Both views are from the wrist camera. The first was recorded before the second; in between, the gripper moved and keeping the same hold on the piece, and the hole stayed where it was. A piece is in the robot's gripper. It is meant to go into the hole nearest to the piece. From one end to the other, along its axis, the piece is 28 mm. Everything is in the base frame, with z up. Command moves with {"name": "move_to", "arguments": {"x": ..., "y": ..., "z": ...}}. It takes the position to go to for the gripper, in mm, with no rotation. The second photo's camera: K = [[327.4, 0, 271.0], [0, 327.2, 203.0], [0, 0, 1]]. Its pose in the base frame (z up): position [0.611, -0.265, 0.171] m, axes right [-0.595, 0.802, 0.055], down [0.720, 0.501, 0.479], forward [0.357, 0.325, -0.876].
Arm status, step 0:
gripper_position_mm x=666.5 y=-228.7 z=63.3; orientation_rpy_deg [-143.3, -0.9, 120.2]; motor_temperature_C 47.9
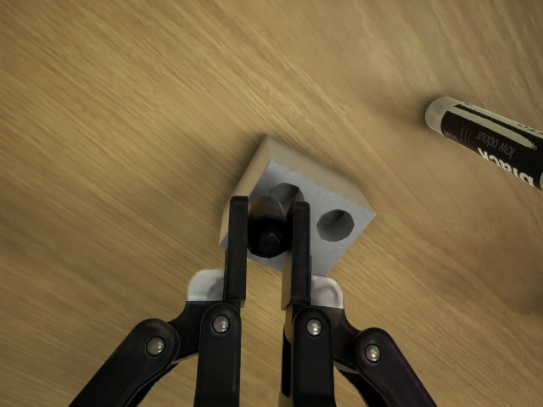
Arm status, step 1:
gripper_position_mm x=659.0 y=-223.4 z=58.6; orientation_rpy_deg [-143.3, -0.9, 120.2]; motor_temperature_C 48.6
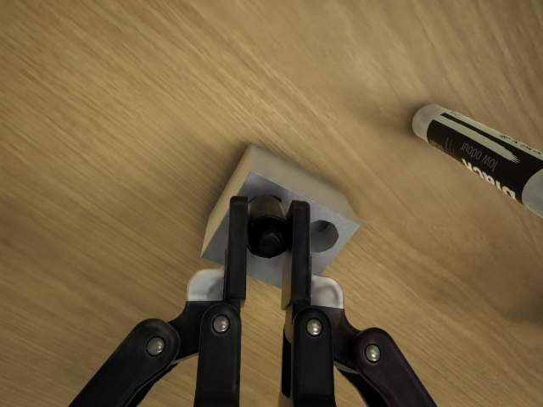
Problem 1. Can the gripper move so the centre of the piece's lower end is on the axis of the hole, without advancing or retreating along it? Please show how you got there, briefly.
Now at x=659.0 y=-223.4 z=58.6
Move by x=2.7 y=3.0 z=0.0
x: 659.0 + 2.7 = 661.7
y: -223.4 + 3.0 = -220.4
z: 58.6 + 0.0 = 58.6
Final answer: {"name": "move_to", "arguments": {"x": 661.7, "y": -220.4, "z": 58.6}}
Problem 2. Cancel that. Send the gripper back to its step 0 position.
{"name": "move_to", "arguments": {"x": 666.5, "y": -228.7, "z": 63.3}}
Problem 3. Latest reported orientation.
[-143.3, -0.9, 120.2]
